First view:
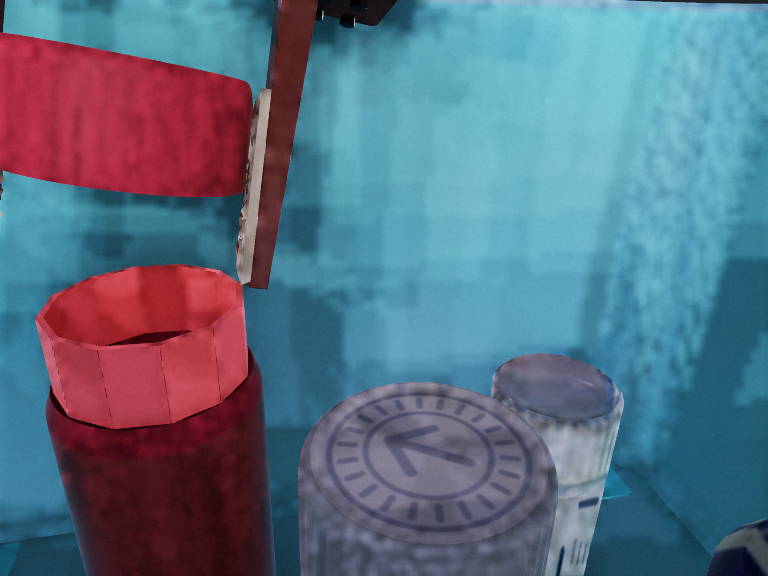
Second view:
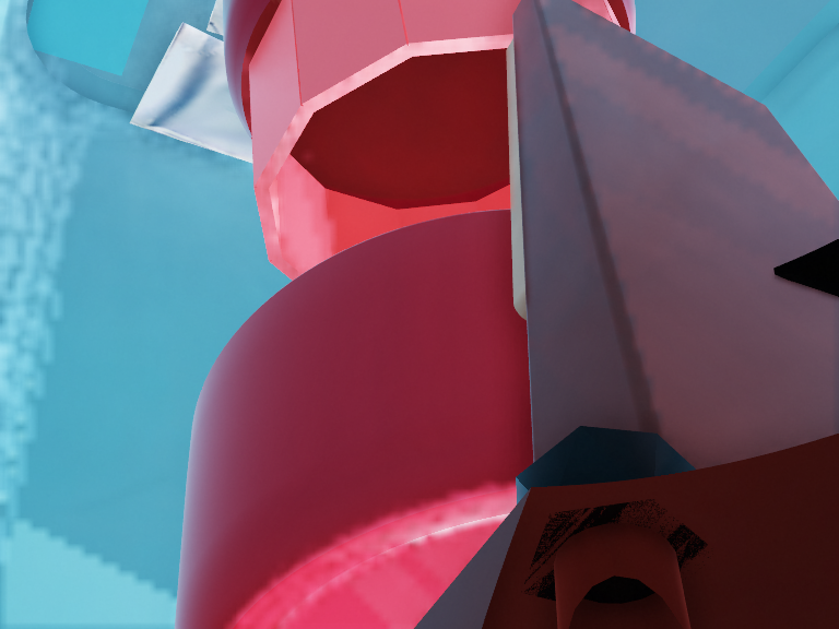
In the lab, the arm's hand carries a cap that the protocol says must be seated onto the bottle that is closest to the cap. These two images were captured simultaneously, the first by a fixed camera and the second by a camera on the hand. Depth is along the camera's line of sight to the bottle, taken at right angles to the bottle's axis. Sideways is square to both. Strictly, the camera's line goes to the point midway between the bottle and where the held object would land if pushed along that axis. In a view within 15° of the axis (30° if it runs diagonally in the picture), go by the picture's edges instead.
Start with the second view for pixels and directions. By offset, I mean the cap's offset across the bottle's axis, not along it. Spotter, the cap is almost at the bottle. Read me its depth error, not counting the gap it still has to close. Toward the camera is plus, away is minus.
+1 mm
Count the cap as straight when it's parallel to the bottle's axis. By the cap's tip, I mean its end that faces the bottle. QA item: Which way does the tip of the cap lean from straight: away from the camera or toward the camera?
The tip leans 13° away from the camera.
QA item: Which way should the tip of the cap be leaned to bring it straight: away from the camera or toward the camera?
The tip should be leaned 13° toward the camera.
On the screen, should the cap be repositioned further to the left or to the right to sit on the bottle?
It should be repositioned further to the right.
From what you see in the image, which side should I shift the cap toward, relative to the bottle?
The right
